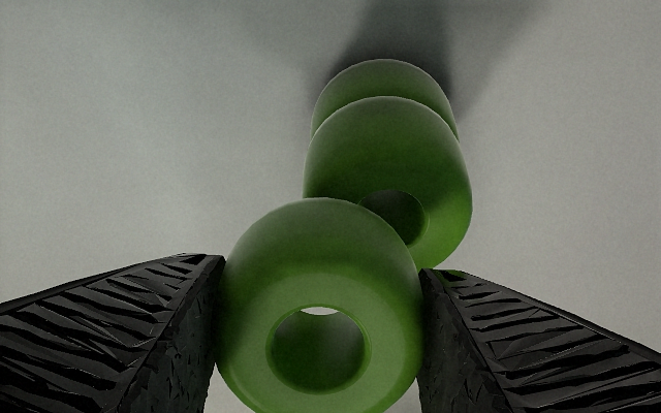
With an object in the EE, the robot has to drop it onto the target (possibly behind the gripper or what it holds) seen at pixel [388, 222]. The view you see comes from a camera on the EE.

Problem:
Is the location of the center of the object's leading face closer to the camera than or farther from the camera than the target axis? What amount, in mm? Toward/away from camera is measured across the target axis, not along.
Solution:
0.6 mm farther
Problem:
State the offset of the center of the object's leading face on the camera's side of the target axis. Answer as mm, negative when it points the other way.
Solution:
-0.6
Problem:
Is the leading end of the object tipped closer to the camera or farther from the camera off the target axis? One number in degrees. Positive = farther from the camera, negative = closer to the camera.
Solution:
13
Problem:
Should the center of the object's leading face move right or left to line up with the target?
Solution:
right
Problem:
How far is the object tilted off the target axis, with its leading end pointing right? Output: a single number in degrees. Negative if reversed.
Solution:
0
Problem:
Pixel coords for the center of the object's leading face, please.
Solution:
[320, 278]
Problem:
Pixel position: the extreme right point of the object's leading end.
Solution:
[411, 274]
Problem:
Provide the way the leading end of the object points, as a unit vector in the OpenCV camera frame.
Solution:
[0.00, -0.38, 0.93]
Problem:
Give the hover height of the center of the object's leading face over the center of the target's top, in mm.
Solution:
12.4
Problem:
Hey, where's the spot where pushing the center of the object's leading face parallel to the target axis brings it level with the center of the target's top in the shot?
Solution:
[321, 228]
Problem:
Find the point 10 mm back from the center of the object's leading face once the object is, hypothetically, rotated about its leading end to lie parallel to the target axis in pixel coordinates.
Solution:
[320, 326]
